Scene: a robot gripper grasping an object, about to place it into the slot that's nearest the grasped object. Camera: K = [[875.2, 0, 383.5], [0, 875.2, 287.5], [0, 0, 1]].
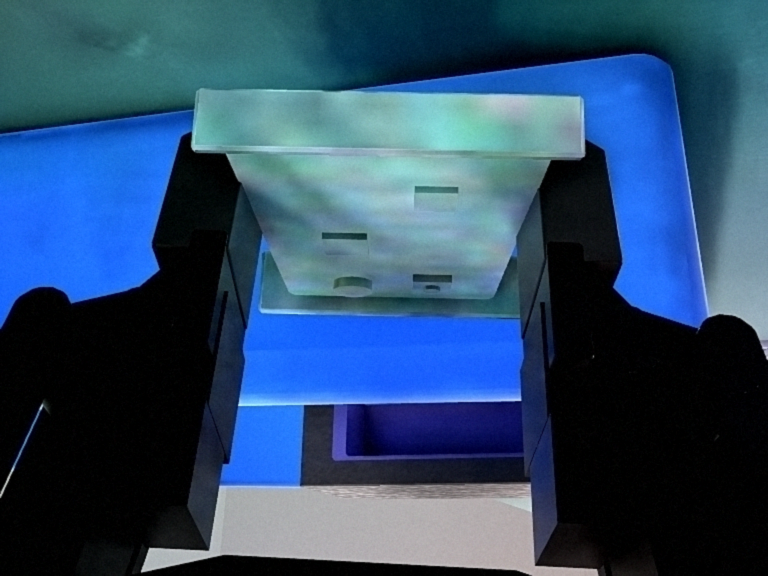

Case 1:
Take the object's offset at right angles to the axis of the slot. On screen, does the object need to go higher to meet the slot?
No
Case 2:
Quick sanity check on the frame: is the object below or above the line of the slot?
Above
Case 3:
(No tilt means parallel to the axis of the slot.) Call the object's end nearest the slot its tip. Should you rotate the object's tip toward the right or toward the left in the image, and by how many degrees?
Toward the right, 15.8°
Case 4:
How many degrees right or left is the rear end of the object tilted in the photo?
15.8° right.
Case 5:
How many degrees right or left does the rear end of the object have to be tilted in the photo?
15.8° left.
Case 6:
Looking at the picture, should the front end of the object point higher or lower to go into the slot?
lower
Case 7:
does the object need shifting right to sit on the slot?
yes
